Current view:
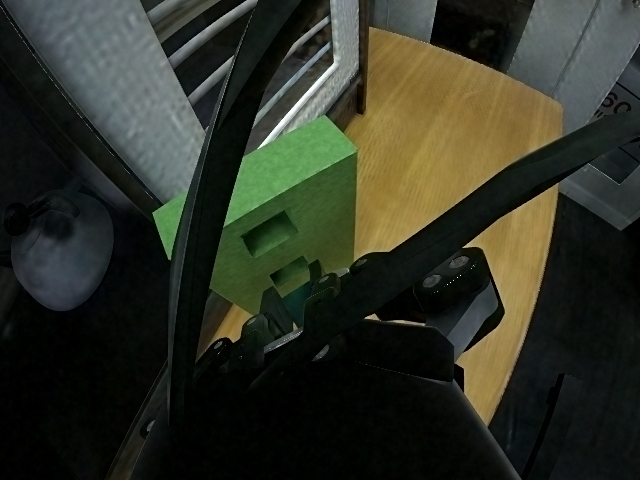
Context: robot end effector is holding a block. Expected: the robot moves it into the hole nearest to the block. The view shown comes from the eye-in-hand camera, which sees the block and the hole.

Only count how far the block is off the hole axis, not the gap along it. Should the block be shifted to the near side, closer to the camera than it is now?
No
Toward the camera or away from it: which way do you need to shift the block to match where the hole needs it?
Away
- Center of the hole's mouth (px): (290, 271)
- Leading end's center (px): (302, 291)
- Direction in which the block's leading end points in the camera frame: [-0.53, -0.76, 0.37]
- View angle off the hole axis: 69.5°
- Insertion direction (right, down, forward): [-0.53, -0.76, 0.38]
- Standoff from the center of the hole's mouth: 18.4 mm
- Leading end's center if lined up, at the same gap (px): (304, 294)
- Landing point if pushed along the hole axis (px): (287, 267)
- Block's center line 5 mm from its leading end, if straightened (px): (306, 298)
